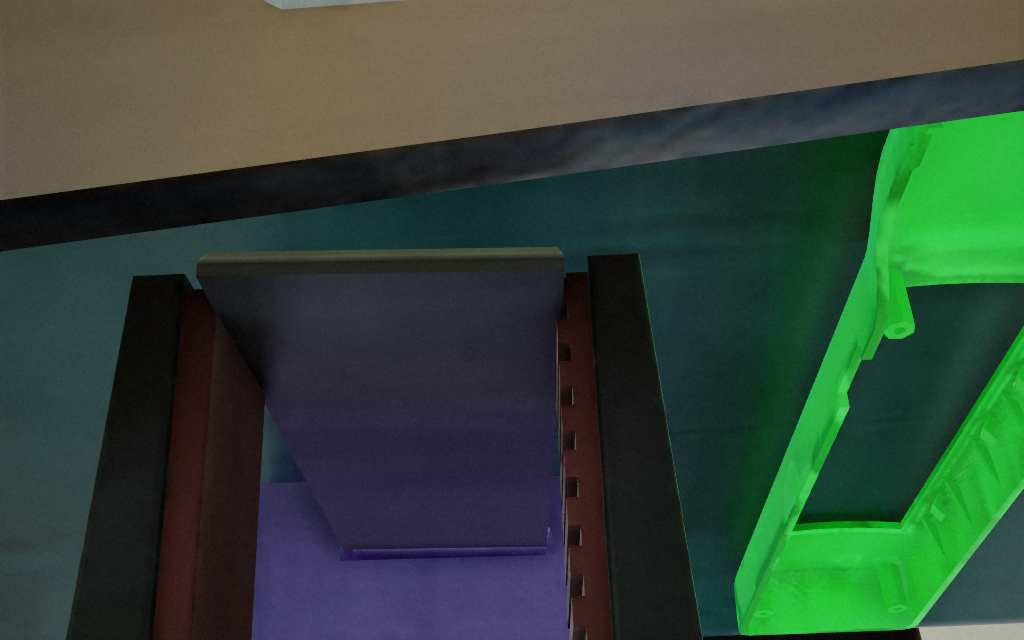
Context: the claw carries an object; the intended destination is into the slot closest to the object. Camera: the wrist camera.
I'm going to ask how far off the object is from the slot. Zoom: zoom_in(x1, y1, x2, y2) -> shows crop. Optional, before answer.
zoom_in(300, 210, 690, 600)
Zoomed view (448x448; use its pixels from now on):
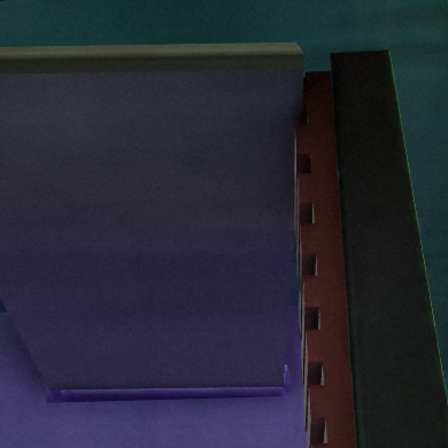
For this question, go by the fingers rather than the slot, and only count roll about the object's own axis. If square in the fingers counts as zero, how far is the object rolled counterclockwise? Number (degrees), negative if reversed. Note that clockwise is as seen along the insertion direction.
-1
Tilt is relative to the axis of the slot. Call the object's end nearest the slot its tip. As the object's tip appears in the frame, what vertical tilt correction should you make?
Tip tilted up
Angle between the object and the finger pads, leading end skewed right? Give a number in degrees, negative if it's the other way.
-1
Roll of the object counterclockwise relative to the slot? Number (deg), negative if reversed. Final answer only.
-1
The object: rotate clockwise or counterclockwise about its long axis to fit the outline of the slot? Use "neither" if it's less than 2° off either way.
neither
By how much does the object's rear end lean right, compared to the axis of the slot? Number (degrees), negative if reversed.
-1
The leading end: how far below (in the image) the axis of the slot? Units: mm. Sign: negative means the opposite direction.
0
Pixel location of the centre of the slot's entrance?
(169, 380)
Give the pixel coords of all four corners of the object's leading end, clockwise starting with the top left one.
(50, 368), (282, 365), (283, 386), (49, 390)
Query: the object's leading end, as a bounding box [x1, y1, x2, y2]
[49, 365, 283, 390]
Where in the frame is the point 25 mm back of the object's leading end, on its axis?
(154, 323)
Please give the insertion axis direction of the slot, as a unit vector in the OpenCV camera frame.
[-0.01, 0.38, 0.92]
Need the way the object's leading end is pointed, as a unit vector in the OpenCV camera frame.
[0.01, 0.42, 0.91]
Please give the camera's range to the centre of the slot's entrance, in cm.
19.5 cm
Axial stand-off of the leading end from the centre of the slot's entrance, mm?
Can't tell exactly when looking along the axis: roughly 0 to 12 mm. A side view would help.
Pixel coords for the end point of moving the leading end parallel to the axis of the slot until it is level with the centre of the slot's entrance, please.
(167, 382)
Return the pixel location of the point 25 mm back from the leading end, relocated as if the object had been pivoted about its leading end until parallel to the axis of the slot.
(158, 331)
